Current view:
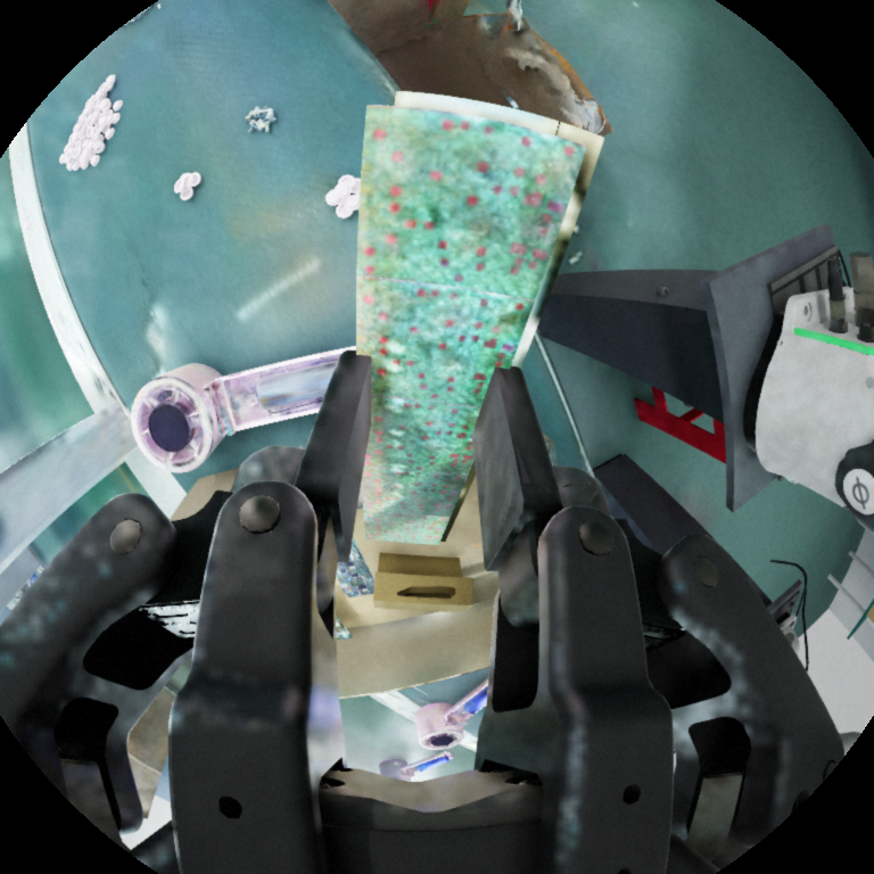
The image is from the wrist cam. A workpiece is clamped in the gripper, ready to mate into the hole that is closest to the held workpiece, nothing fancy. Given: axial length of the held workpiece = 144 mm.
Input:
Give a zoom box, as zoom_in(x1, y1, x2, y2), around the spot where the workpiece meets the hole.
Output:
zoom_in(290, 310, 650, 670)
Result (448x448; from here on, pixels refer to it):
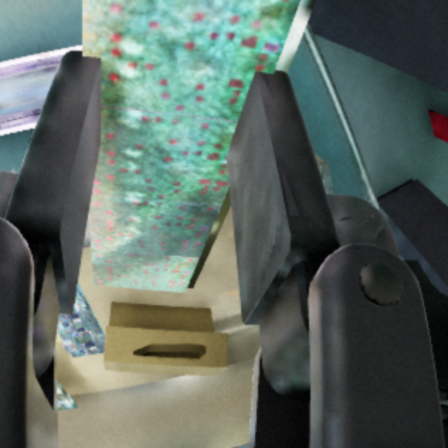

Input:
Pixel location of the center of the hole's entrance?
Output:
(170, 350)

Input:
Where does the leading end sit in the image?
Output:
(144, 284)

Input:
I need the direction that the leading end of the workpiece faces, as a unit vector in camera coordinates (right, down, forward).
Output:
[-0.14, 0.61, 0.78]

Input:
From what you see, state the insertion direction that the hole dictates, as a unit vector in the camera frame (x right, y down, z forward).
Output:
[-0.14, 0.59, 0.79]

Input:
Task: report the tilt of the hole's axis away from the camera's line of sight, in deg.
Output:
14°

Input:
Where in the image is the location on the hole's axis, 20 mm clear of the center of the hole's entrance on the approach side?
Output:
(174, 341)

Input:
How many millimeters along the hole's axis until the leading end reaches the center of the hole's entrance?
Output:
Hard to tell when looking along the axis: roughly 68 to 93 mm. A side view would settle it.

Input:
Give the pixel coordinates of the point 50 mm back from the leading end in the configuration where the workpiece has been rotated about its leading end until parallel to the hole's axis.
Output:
(157, 212)

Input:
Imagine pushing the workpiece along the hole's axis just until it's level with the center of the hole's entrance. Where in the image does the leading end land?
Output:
(134, 340)

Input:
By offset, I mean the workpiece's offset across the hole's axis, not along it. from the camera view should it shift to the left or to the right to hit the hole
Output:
to the right

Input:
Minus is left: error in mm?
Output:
-18.4 mm

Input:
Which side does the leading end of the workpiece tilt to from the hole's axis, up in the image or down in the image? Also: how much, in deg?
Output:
Down, 1°

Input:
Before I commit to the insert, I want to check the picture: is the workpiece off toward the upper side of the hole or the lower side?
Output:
It's off toward the upper side in the picture.

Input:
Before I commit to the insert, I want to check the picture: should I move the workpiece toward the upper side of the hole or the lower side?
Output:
Move it toward the lower side in the picture.

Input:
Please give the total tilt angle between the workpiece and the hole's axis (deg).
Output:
1°
